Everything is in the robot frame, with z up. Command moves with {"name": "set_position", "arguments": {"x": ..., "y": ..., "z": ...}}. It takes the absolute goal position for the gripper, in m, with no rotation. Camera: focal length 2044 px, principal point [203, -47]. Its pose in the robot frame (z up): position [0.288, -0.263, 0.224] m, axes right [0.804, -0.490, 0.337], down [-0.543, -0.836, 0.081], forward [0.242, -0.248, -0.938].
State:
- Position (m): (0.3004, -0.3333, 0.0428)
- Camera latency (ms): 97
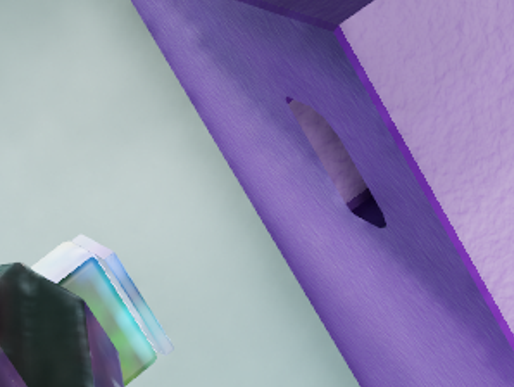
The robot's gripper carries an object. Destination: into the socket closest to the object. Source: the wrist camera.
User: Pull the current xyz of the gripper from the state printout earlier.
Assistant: (0.3004, -0.3333, 0.0428)

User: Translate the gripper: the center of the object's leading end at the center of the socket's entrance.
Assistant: {"name": "set_position", "arguments": {"x": 0.3240, "y": -0.3354, "z": 0.0428}}

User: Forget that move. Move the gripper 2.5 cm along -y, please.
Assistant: {"name": "set_position", "arguments": {"x": 0.3004, "y": -0.3583, "z": 0.0428}}
